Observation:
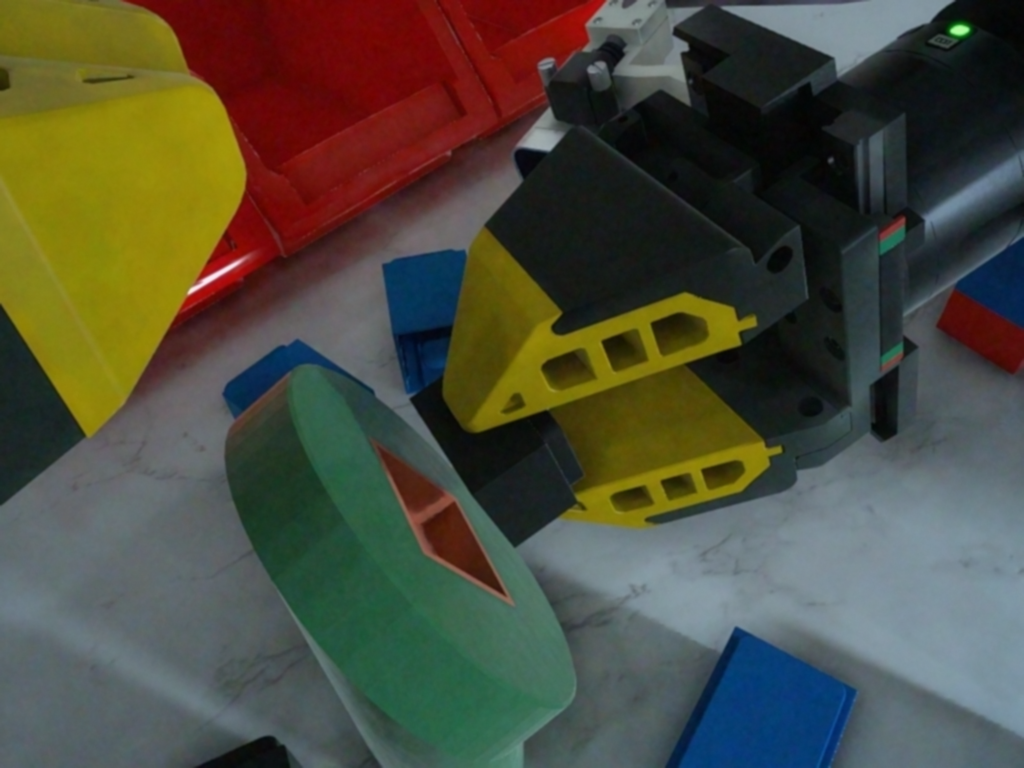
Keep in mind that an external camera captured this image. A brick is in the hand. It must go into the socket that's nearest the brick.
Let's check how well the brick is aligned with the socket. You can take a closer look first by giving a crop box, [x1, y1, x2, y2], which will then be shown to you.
[210, 300, 580, 670]
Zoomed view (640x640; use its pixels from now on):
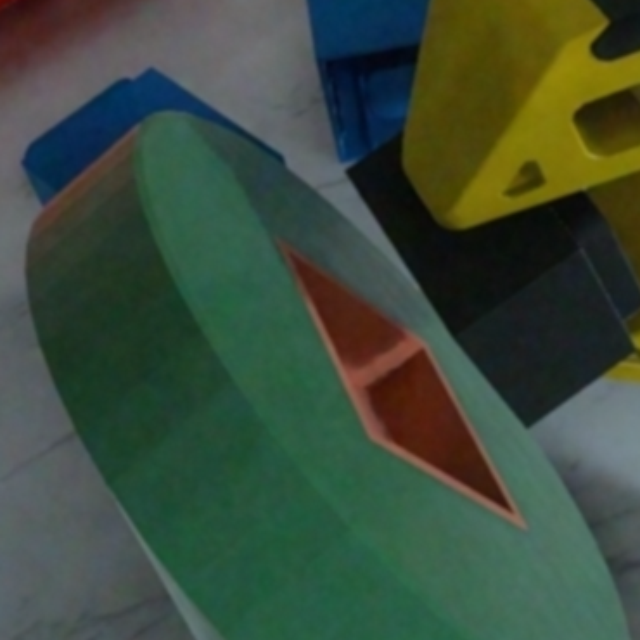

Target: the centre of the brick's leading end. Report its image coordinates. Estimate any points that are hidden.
[436, 302]

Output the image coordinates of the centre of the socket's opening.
[401, 383]

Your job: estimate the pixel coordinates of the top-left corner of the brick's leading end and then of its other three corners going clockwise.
[342, 169], [423, 273], [527, 431], [452, 339]

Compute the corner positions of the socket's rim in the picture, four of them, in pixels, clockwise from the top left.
[287, 250], [423, 346], [515, 516], [374, 431]

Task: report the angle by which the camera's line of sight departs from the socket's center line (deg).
75

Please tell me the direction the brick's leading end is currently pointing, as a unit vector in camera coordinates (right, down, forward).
[-0.82, 0.57, -0.07]

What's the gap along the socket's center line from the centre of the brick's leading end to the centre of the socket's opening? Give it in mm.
10.8 mm

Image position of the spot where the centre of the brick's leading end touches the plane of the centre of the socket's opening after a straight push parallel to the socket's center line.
[377, 352]

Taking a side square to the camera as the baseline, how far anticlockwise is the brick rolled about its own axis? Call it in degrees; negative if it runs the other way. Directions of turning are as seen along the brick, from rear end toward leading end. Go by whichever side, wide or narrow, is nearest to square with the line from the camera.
-33

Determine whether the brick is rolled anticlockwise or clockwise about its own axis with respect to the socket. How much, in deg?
8° anticlockwise

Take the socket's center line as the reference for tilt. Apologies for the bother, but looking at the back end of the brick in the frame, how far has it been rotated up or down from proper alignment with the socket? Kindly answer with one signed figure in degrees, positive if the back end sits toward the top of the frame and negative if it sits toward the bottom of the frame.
-5°

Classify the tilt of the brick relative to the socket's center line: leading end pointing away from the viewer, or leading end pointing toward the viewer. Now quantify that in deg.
9° toward

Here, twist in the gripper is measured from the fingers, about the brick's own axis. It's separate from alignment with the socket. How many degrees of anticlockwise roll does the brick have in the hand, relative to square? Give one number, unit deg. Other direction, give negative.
7
